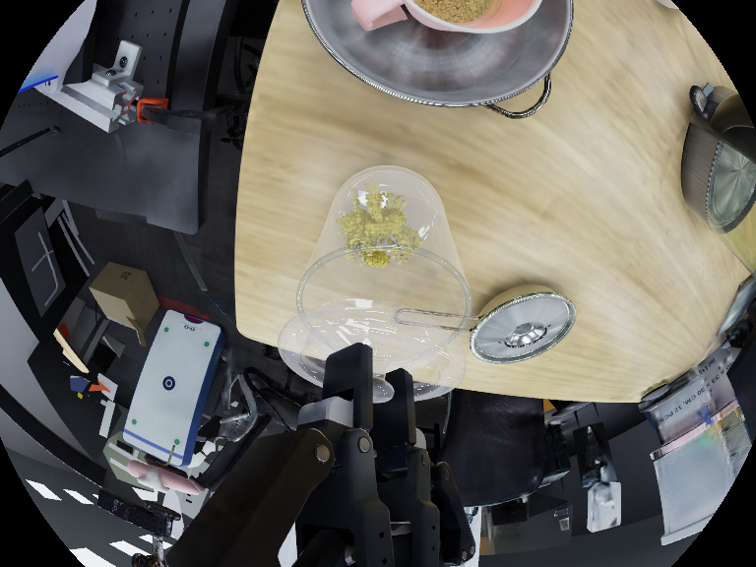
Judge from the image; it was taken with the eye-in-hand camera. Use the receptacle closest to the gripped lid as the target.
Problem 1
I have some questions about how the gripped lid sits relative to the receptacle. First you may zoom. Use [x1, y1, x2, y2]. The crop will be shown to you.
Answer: [260, 130, 570, 440]
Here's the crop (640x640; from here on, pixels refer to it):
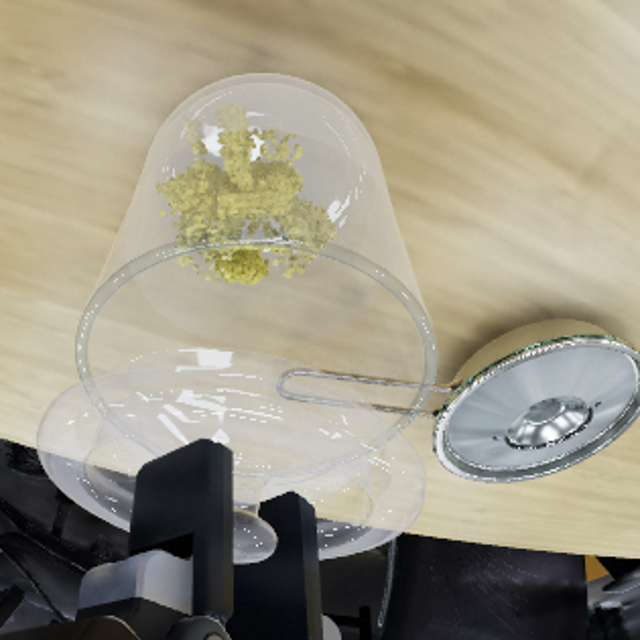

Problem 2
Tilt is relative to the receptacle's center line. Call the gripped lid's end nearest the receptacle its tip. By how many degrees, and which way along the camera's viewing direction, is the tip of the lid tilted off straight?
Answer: 6.3° toward the camera

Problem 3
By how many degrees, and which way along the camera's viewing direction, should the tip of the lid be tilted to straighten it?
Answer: 6.3° away from the camera

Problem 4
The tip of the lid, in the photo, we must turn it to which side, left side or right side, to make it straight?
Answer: left

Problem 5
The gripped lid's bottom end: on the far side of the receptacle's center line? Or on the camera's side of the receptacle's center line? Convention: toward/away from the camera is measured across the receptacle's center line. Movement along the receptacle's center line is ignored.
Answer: far side

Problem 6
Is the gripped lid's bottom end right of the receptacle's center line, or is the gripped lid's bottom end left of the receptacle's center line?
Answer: left

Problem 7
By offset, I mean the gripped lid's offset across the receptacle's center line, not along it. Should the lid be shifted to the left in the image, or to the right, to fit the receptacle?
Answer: It should be shifted to the right.

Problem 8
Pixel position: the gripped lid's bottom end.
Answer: (236, 434)

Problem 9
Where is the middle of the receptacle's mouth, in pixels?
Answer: (254, 385)

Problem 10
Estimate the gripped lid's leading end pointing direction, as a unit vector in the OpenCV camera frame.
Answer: [0.14, -0.76, 0.64]

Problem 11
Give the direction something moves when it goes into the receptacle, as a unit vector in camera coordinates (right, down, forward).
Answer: [0.05, -0.69, 0.72]

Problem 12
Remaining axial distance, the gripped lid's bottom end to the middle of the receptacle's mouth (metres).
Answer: 0.0077 m

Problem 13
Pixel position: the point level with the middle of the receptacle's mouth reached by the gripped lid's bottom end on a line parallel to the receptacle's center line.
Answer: (238, 409)
